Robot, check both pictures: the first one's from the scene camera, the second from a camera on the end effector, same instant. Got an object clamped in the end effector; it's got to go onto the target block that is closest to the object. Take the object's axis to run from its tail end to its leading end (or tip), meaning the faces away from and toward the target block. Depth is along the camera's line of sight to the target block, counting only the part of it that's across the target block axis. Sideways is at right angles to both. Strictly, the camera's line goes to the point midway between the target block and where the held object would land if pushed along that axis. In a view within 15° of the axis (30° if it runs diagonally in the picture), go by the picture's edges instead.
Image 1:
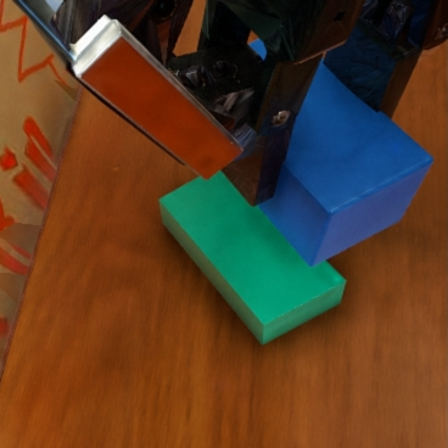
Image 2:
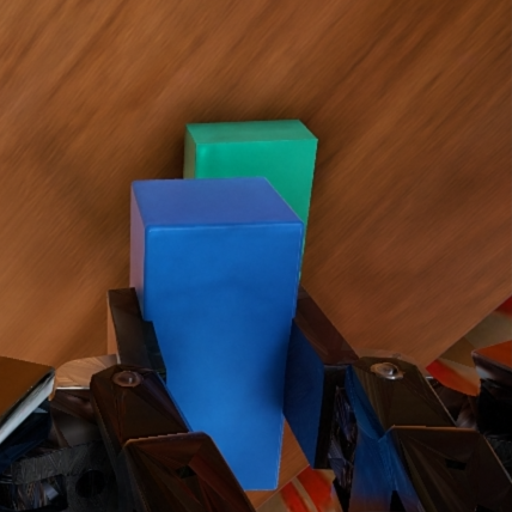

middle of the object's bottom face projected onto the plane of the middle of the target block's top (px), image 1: (286, 209)
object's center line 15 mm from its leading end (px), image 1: (297, 143)
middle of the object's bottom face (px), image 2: (192, 302)
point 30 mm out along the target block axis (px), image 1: (245, 178)
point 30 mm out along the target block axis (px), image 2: (280, 323)

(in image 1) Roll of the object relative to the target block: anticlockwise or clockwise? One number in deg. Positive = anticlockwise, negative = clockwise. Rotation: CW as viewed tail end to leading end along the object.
-0.8

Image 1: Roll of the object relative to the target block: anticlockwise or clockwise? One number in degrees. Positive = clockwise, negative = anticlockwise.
+0.8
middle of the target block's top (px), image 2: (246, 257)
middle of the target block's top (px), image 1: (244, 236)
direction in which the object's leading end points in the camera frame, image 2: [-0.01, -0.38, 0.93]
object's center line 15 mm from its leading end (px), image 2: (204, 333)

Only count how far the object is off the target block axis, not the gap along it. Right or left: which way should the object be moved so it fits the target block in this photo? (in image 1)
left

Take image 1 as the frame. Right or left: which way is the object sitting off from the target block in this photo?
right
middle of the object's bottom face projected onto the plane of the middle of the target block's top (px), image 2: (179, 265)
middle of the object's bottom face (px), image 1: (290, 174)
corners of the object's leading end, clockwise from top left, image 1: (194, 134), (273, 92), (402, 221), (309, 269)

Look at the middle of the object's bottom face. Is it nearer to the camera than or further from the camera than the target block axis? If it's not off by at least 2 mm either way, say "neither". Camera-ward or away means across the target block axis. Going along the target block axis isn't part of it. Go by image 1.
further

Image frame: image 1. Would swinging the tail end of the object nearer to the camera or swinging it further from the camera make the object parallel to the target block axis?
further

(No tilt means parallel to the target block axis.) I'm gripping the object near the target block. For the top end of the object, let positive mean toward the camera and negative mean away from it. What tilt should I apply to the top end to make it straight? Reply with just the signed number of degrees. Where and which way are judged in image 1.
-4.2

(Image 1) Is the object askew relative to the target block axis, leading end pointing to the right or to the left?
left

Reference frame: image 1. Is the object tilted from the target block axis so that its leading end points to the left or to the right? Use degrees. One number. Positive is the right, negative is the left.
-4.0
